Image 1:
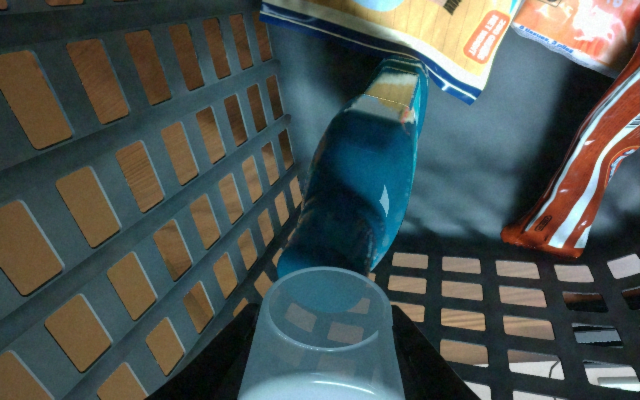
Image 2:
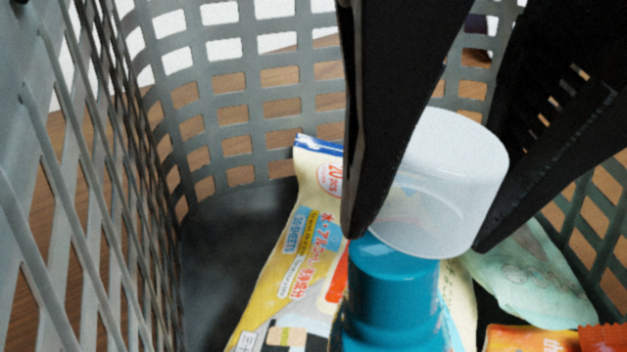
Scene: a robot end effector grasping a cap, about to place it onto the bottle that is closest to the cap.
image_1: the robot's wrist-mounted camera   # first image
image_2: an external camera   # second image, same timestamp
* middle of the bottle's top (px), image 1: [317, 282]
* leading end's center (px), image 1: [326, 312]
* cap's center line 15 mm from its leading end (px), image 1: [323, 367]
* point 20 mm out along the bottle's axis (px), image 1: [292, 342]
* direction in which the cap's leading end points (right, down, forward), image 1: [0.06, -0.54, 0.84]
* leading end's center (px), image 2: [414, 219]
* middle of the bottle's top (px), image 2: [394, 246]
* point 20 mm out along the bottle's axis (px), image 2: [397, 188]
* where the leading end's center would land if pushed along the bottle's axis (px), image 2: [413, 245]
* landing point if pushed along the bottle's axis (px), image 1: [335, 287]
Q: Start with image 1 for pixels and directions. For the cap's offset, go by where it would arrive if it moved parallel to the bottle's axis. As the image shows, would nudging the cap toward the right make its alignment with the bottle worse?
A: Yes
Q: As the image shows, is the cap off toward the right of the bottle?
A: Yes
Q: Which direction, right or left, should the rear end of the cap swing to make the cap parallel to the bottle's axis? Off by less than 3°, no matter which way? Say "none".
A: left
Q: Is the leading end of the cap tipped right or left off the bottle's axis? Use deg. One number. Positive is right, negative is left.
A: -14
